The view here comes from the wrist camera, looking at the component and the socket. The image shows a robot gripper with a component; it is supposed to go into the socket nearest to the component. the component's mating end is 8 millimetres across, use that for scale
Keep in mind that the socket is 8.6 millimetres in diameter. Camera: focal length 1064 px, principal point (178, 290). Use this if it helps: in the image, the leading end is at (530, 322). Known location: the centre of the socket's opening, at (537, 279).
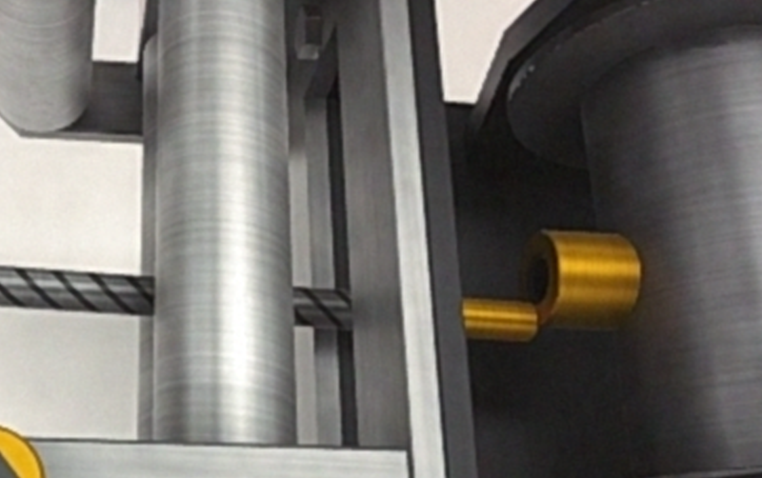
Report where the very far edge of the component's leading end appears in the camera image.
(521, 321)
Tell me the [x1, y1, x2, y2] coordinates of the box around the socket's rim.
[528, 256, 547, 301]
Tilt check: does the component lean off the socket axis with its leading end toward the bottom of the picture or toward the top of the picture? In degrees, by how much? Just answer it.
1° down
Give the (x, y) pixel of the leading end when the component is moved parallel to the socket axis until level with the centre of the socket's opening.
(532, 322)
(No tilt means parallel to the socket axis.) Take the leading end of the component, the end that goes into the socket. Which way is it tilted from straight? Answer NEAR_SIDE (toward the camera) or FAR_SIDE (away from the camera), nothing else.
FAR_SIDE
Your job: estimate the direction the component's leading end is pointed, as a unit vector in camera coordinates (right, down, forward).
[0.98, 0.07, 0.17]
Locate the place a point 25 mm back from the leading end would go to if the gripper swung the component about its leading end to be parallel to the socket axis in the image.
(413, 317)
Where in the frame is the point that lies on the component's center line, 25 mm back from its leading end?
(416, 314)
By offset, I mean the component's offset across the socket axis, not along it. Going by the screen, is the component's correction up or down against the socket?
The correction is up on the screen.
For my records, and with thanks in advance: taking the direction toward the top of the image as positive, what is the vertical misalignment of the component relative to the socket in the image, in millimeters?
-9.0 mm
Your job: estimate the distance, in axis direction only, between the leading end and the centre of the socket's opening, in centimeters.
0.05
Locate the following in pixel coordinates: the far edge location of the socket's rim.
(528, 279)
